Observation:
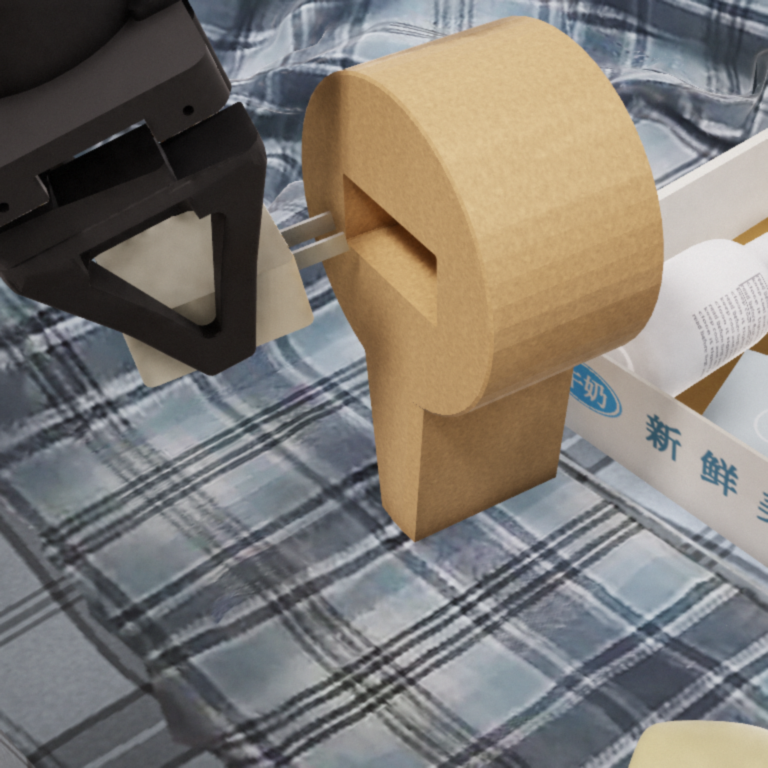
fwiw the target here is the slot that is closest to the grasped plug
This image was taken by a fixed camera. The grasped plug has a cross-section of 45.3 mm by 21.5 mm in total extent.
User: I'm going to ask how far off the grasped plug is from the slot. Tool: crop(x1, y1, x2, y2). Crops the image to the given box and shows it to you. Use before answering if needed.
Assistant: crop(20, 20, 490, 490)
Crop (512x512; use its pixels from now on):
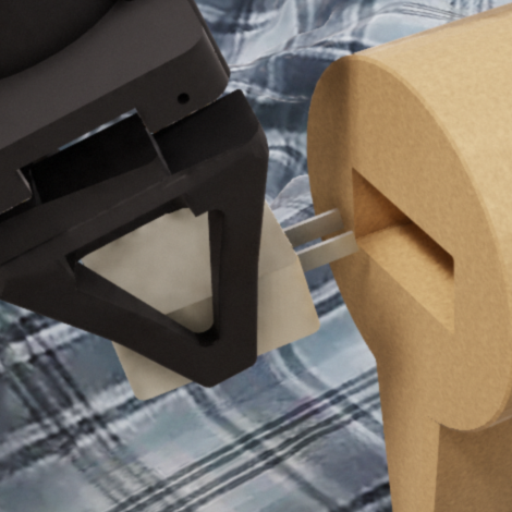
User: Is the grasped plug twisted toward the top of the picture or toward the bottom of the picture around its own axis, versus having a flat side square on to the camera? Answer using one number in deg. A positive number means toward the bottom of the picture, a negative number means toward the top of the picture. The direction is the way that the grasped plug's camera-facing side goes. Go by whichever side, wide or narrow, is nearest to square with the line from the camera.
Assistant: 32
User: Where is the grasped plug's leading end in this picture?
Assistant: (348, 229)
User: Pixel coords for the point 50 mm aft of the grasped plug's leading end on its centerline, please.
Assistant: (164, 301)
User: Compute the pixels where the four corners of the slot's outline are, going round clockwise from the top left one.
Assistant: (351, 166), (453, 257), (454, 335), (355, 241)
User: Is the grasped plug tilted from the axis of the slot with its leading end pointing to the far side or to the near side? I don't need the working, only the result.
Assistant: near side
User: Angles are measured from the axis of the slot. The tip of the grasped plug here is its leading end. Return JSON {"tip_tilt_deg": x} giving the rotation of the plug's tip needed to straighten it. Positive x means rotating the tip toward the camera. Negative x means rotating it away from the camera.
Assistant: {"tip_tilt_deg": -16}
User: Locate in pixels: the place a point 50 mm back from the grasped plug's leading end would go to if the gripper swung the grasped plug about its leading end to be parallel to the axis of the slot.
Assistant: (171, 293)
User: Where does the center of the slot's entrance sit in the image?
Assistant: (401, 249)
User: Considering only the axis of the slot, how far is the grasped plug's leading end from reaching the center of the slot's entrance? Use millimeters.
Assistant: 2.5 mm
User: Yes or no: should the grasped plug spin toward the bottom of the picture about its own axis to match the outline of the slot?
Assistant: yes
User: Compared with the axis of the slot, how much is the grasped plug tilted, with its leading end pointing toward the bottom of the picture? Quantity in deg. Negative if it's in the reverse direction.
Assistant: -1
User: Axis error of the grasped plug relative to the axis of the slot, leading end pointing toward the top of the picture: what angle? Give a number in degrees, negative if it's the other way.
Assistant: 1
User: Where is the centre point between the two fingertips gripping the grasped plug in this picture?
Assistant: (206, 317)
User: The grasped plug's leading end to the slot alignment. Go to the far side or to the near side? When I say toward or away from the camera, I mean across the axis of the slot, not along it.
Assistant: near side
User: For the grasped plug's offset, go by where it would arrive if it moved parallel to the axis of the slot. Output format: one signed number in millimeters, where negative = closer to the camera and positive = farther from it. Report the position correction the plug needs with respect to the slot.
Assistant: -21.1
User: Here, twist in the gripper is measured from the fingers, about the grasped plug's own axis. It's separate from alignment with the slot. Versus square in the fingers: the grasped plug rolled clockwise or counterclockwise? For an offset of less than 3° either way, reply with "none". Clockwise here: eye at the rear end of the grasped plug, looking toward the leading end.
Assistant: counterclockwise
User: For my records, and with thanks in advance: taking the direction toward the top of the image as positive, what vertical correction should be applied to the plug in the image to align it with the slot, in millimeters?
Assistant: -9.4 mm
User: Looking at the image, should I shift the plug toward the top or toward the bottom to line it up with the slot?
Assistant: Shift it toward the bottom of the image.
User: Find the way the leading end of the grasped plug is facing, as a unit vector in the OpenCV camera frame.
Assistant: [0.92, -0.37, 0.11]
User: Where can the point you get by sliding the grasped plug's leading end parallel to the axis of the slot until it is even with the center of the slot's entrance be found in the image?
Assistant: (356, 225)
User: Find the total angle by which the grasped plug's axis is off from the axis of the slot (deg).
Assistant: 16°
